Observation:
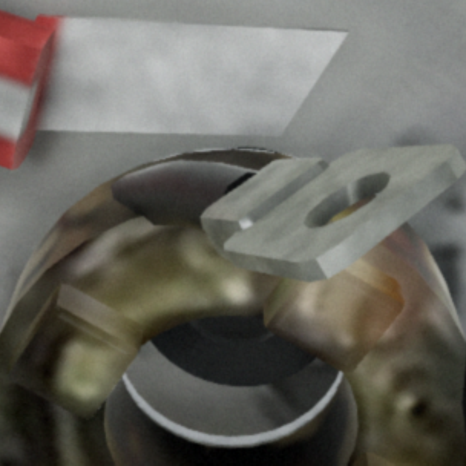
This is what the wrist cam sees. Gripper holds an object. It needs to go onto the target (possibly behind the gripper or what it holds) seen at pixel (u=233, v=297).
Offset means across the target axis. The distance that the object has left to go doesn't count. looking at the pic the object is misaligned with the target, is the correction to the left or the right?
to the left

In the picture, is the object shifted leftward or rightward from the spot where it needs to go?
It's shifted rightward.

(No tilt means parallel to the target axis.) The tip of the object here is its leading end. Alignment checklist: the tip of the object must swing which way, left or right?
right

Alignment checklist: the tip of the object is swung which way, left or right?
left

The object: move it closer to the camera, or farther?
Closer

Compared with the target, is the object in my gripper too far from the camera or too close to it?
It's too far from the camera.

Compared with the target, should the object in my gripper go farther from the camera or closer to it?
It should go closer to the camera.
